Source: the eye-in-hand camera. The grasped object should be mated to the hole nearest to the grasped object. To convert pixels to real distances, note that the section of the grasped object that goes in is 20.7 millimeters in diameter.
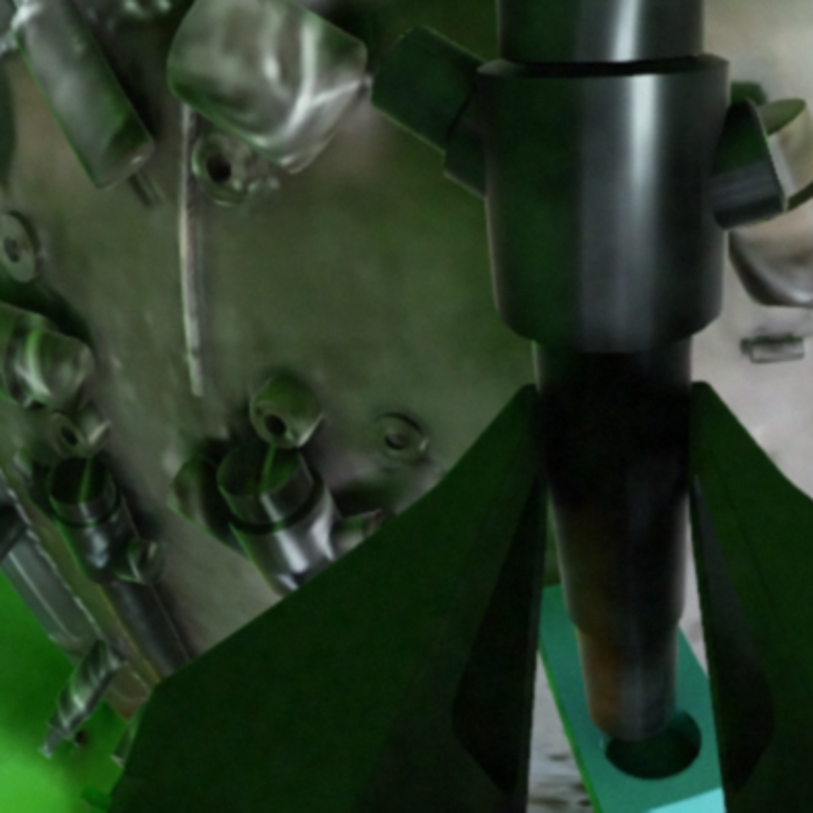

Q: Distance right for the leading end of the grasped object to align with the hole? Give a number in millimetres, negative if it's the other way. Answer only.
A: 4.7
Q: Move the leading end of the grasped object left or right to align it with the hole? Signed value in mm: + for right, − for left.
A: 4.7
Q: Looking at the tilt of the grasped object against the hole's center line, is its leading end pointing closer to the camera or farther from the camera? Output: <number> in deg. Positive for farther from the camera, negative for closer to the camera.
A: 1
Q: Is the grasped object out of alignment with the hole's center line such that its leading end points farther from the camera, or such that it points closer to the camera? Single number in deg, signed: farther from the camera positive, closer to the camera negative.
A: 1
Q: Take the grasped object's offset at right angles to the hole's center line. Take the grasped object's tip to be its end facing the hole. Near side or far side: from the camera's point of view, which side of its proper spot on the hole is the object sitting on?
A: Far side
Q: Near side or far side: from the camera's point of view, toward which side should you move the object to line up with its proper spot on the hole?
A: Near side
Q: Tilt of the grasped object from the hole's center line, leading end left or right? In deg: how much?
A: right, 1 degree
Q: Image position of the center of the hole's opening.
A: x=651, y=739
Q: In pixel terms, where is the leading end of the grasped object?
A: x=632, y=706
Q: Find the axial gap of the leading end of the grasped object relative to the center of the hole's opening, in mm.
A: 8.8 mm
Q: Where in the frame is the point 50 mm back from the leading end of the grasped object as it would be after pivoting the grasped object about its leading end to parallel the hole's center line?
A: x=631, y=586
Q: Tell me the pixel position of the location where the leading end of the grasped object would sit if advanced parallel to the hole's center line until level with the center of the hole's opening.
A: x=632, y=722
